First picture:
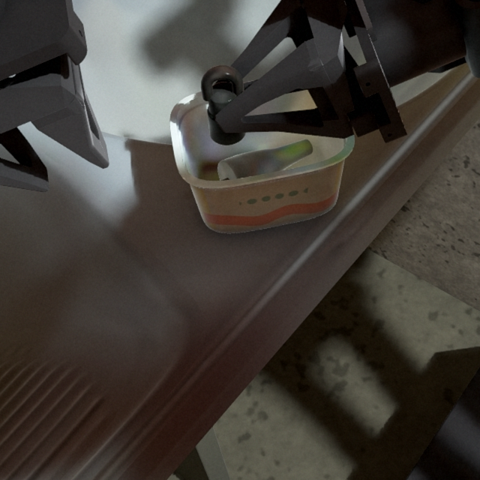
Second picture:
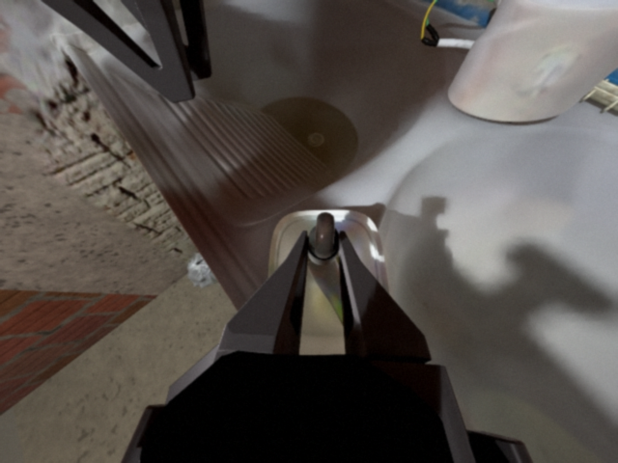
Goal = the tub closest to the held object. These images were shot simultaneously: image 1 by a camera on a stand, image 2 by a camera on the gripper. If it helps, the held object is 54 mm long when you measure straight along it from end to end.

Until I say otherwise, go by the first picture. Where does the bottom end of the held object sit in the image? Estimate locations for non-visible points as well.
(227, 132)
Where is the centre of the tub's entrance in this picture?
(259, 126)
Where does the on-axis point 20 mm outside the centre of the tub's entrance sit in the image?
(257, 103)
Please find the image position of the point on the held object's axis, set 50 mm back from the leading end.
(220, 72)
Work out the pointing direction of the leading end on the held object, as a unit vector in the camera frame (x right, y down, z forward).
[0.07, 0.58, 0.81]
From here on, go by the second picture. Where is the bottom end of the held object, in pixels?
(322, 250)
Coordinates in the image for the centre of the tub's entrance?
(326, 278)
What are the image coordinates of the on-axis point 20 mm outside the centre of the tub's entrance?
(328, 275)
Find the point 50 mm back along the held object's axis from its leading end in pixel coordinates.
(325, 228)
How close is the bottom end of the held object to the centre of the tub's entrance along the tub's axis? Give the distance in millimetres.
2 mm
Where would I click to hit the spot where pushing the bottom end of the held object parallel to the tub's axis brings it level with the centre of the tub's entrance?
(322, 251)
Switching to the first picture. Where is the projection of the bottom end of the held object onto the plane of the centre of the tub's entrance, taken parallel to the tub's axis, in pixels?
(228, 135)
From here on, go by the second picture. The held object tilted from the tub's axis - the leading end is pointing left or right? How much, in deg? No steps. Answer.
0°
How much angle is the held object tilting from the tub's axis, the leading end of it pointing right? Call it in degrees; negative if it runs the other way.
0
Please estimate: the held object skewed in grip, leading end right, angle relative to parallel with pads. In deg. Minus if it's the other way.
-2
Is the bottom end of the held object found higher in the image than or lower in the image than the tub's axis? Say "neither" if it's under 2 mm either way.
higher
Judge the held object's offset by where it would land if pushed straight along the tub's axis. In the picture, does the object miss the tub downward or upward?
It misses upward in the picture.
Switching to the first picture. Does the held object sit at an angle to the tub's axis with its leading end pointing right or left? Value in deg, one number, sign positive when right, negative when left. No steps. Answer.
-1
